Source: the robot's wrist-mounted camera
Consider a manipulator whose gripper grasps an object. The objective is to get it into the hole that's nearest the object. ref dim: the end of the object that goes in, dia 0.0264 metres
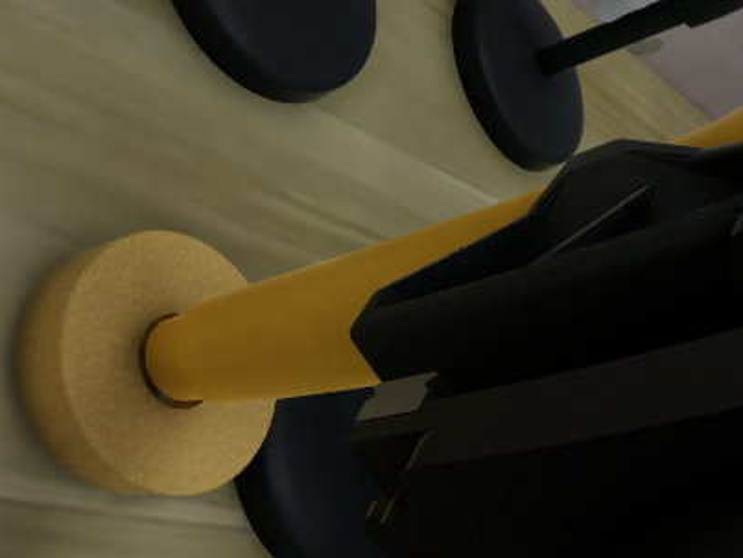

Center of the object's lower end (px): x=178, y=359
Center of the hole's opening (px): x=178, y=361
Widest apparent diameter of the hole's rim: 97 px
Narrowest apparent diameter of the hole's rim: 77 px
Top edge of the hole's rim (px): x=169, y=313
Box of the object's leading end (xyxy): [144, 318, 210, 400]
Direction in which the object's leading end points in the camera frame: [-0.75, 0.34, 0.57]
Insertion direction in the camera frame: [-0.75, 0.33, 0.58]
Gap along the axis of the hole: 2 mm
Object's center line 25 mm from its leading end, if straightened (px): x=233, y=349
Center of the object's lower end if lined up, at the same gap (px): x=182, y=360
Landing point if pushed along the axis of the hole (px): x=174, y=360
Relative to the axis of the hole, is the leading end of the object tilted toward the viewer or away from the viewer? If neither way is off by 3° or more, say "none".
none
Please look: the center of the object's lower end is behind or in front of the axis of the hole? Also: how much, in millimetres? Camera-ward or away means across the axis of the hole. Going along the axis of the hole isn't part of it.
2 mm in front
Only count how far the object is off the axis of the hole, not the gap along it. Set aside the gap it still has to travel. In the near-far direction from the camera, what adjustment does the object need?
Move it farther from the camera.
